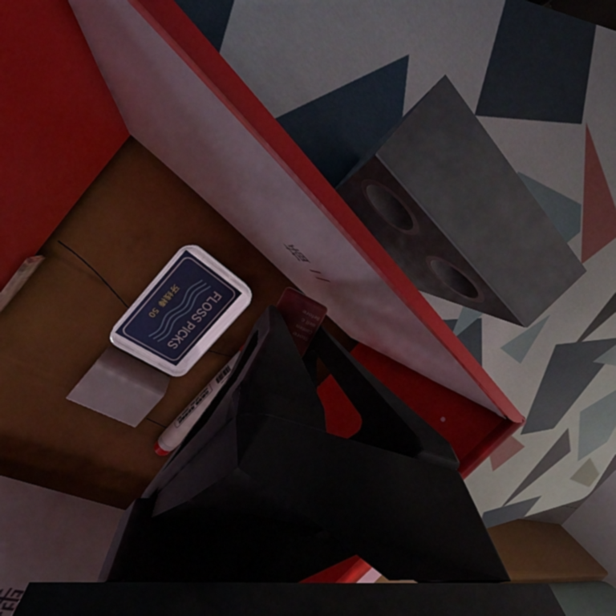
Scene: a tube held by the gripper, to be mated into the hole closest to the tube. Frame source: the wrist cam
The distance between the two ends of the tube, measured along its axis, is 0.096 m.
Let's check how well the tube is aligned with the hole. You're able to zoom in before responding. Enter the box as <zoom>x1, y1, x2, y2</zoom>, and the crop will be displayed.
<zoom>210, 120, 420, 330</zoom>
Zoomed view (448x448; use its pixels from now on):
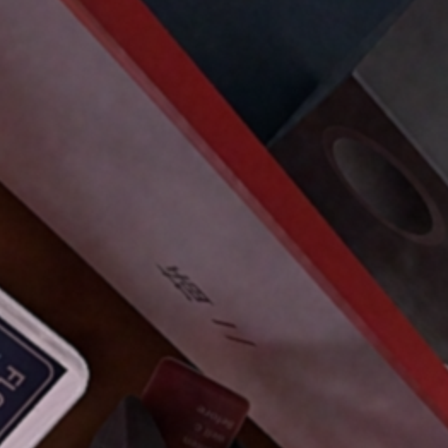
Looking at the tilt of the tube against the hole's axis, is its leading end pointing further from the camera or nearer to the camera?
Further
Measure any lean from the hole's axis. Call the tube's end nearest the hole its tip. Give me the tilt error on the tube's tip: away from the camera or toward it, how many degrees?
Away from the camera, 4°
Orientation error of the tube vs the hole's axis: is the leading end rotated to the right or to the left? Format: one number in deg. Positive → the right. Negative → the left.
-14
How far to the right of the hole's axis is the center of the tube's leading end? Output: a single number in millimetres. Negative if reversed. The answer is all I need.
0.0
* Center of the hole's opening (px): (381, 188)
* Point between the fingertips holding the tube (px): (166, 434)
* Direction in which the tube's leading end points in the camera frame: [0.48, -0.88, -0.05]
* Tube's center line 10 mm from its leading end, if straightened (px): (179, 410)
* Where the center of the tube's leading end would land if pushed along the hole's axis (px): (381, 189)
